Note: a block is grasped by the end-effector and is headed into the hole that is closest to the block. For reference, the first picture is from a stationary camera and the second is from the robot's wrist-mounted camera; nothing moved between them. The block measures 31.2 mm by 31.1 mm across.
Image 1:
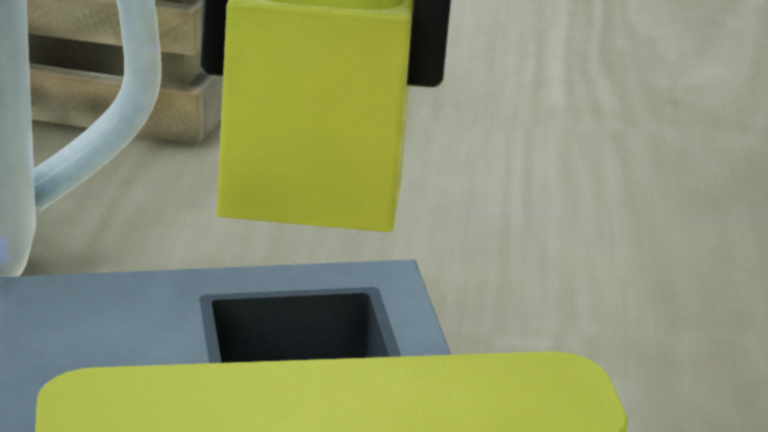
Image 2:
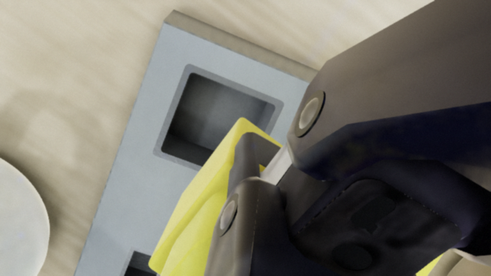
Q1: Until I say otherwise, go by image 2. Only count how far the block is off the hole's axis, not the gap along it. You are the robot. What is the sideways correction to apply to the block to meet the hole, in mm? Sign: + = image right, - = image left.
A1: -11.3 mm
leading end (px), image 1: (312, 197)
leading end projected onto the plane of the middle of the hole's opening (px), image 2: (248, 140)
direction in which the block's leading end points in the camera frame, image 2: [0.06, -0.28, 0.96]

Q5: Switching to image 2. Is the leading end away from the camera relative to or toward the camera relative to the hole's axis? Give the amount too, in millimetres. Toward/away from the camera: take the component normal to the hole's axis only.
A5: 4.8 mm away

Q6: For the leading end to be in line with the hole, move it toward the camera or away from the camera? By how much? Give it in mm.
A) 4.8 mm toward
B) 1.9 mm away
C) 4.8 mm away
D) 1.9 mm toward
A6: A

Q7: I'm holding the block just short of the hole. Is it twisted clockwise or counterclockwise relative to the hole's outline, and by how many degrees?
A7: Clockwise, 13 degrees.

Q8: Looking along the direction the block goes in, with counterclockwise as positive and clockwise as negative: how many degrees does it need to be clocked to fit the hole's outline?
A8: 13°
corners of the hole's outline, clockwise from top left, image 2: (190, 71), (276, 105), (241, 180), (159, 151)

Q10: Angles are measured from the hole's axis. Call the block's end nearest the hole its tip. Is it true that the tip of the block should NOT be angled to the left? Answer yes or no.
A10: no

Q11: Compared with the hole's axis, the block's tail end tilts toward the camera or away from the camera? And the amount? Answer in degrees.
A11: 6° toward

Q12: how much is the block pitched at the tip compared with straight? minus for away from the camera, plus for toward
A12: -6°
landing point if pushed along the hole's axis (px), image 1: (308, 368)
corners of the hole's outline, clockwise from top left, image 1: (211, 299), (368, 292), (394, 374), (225, 383)
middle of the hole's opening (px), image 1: (300, 336)
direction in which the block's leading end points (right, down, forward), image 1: [-0.08, 0.95, 0.32]
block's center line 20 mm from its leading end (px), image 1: (319, 91)
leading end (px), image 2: (253, 187)
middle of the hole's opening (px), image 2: (217, 128)

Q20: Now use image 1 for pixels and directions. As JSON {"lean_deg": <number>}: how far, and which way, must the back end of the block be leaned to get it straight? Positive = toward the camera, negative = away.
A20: {"lean_deg": 8}

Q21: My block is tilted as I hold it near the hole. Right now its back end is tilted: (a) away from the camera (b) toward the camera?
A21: a
